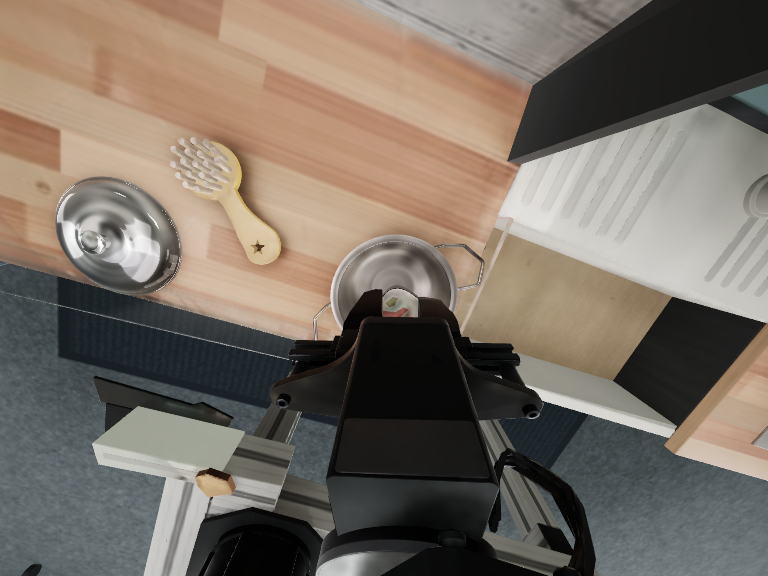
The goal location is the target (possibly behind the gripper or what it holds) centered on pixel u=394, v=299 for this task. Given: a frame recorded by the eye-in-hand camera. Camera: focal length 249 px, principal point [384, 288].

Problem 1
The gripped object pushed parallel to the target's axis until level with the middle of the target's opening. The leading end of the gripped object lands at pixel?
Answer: [395, 300]
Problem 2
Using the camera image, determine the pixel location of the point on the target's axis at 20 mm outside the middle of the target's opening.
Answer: [397, 309]
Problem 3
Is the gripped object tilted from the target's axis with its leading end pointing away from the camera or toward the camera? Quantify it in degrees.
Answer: away, 12 deg
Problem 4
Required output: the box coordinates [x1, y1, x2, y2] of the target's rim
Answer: [337, 242, 451, 350]
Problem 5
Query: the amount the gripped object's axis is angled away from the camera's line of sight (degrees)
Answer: 11 deg
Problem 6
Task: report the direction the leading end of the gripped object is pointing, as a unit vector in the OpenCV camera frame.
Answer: [0.05, -0.10, 0.99]
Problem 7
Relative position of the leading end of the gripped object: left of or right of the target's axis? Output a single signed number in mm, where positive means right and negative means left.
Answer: 0
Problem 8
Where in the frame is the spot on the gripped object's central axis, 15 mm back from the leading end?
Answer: [398, 316]
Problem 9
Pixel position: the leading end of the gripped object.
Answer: [398, 311]
